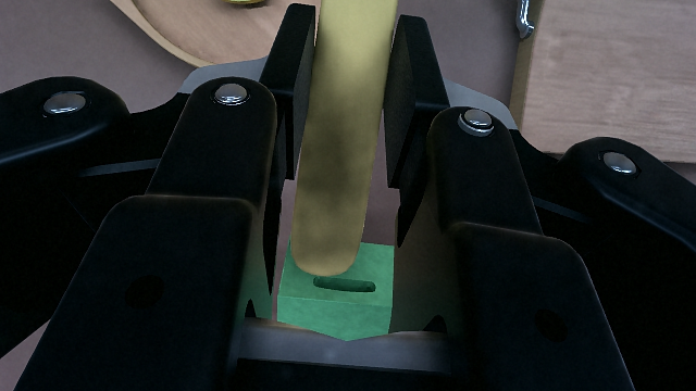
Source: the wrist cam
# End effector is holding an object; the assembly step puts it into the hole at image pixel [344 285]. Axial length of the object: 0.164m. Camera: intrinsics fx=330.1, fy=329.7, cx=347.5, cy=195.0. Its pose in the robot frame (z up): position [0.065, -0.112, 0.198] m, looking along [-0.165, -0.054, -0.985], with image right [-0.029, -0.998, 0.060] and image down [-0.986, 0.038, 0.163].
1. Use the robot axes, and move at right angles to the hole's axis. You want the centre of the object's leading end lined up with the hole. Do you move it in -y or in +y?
-y
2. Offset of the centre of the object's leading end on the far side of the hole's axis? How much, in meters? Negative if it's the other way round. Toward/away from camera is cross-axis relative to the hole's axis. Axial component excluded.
-0.0035
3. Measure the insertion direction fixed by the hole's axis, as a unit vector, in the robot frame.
[-0.84, 0.14, -0.52]
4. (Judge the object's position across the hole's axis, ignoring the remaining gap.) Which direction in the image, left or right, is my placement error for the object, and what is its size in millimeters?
Left, 10.0 mm
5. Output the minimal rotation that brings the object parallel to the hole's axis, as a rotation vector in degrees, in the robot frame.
[-1, -6, 0]
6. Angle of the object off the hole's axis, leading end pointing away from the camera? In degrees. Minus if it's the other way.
-6
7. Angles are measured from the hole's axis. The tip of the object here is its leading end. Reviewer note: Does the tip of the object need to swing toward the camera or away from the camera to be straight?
The tip needs to swing 6° away from the camera.
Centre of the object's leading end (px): [320, 274]
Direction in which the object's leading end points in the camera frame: [-0.15, 0.81, 0.57]
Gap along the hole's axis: 0.0089 m
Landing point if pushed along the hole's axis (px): [318, 287]
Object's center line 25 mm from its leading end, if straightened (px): [328, 228]
